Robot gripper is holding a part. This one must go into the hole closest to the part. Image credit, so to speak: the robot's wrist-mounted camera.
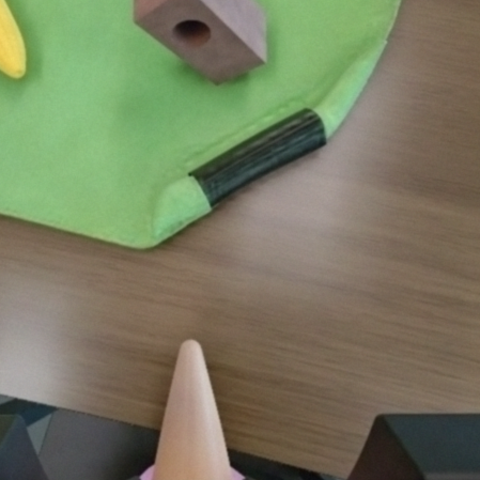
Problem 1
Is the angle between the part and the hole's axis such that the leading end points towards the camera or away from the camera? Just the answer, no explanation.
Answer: Towards
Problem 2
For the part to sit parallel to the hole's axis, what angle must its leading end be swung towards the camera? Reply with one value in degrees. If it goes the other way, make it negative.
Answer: -23.0
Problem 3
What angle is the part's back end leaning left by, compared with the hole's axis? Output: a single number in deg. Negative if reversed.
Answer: -0.9
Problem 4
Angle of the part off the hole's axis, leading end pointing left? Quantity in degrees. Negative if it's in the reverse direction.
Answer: +0.9
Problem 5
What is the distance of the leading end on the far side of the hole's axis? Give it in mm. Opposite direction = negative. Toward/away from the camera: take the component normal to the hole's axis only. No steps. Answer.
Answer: -0.6
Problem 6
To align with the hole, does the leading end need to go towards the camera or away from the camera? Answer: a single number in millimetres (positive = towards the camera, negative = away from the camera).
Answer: -0.6
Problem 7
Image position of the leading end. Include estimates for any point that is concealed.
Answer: (190, 340)
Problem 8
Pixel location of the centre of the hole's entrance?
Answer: (191, 34)
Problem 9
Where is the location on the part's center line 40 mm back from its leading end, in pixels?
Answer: (191, 455)
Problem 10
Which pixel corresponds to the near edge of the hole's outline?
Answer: (191, 19)
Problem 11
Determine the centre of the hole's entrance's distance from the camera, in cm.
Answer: 15.6 cm
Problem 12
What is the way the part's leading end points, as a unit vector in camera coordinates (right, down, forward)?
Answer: [-0.02, -0.95, -0.31]
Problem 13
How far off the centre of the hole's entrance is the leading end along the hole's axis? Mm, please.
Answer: 95.1 mm
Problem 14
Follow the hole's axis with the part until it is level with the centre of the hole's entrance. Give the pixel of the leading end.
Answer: (193, 33)
